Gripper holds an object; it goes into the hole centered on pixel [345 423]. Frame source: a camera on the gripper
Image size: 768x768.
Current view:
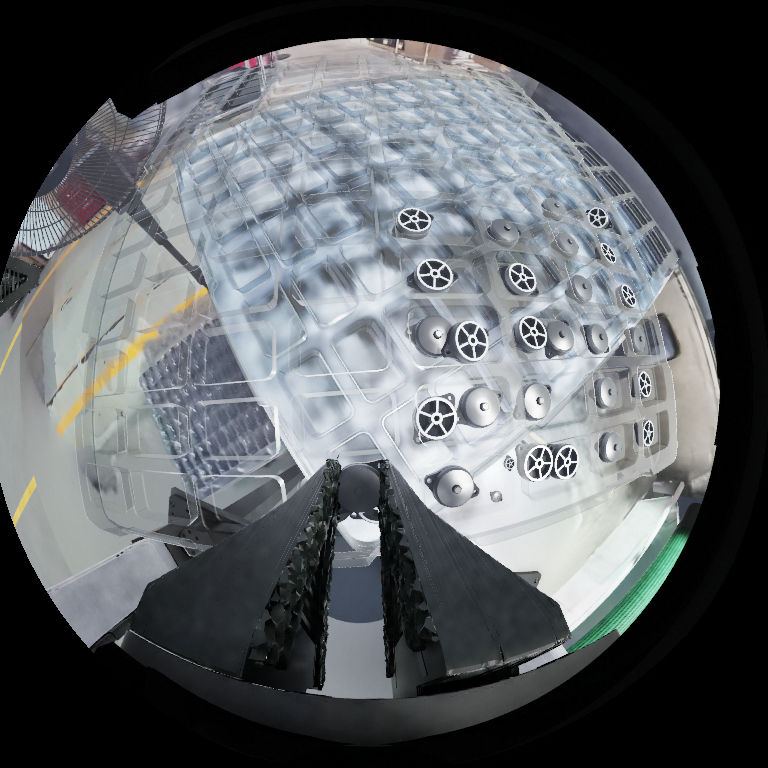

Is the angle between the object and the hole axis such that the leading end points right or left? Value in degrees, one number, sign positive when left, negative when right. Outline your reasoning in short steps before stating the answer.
Leading end at [359, 486]
10 mm back along its center line: [359, 492]
If it were straight, that would be at [359, 493]
The difference has a component of 0.3 px right
At about 2.9 px/mm, that's 0.3 / 2.9 = 0.1 mm
Its back end leans asin(0.1 / 10) = 1° that way, so its leading end points left
Answer: 1
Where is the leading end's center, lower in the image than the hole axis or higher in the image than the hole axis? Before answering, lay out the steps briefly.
Leading end at [359, 486], hole at [345, 423]
Gap along the axis ≈ 3.2 mm
Pushed straight in, it lands at [359, 484]
Its miss has a component of 61.1 px toward the bottom of the picture
Scale that way ≈ 2.53 px/mm
Offset = 61.1 / 2.53 = 24.2 mm
Answer: lower
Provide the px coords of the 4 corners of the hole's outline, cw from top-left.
[290, 393], [395, 385], [401, 452], [295, 460]
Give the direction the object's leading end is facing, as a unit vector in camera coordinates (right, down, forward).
[-0.08, 0.16, 0.98]
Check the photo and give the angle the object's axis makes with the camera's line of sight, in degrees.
12°
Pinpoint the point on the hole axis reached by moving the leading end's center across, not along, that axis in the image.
[344, 423]
